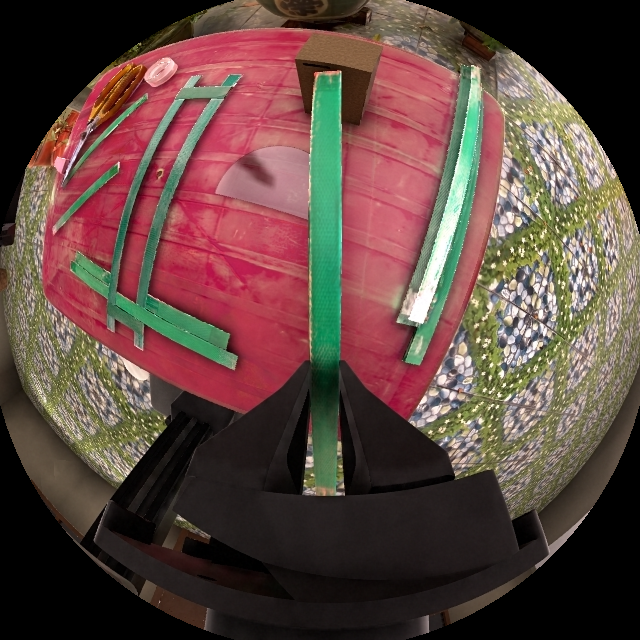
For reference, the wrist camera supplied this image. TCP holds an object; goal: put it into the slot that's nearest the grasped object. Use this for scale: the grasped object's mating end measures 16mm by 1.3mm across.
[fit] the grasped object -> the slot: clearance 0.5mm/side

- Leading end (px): (327, 71)
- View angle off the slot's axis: 45.5 degrees
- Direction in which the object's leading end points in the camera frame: [0.00, -0.97, -0.24]
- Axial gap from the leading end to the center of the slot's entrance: 4.9 mm
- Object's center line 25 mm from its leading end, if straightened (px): (314, 97)
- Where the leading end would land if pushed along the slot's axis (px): (330, 67)
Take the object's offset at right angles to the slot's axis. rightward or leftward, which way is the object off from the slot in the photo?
rightward
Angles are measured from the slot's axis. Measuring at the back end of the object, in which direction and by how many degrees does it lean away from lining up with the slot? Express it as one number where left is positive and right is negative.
-16.3°
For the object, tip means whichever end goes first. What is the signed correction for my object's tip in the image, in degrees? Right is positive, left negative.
16.3°
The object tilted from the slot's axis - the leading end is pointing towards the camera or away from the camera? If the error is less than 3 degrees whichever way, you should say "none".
Away
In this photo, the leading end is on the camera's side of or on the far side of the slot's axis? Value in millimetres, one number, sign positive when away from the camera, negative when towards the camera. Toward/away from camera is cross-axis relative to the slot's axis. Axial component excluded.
-3.5
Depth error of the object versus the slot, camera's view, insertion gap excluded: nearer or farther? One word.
nearer
